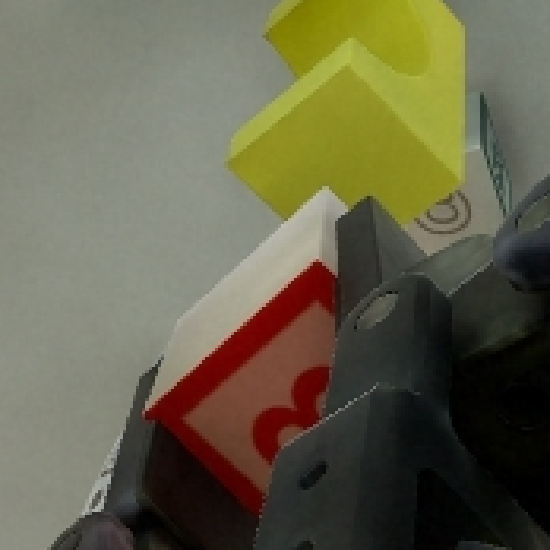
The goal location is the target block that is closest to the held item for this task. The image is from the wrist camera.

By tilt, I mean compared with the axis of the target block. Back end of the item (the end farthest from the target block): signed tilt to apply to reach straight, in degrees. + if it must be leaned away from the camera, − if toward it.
16°
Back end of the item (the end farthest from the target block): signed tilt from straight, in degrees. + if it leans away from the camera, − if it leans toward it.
-16°
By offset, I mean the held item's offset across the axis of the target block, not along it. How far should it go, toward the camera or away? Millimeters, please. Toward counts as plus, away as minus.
+2 mm
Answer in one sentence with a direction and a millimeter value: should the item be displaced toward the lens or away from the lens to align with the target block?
It should be displaced 2 mm toward the lens.
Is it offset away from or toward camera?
Away
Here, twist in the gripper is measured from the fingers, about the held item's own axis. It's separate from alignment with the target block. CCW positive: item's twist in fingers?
+3°
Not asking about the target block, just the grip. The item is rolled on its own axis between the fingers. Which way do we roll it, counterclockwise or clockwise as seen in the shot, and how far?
Clockwise, 3°
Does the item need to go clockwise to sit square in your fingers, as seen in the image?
Yes
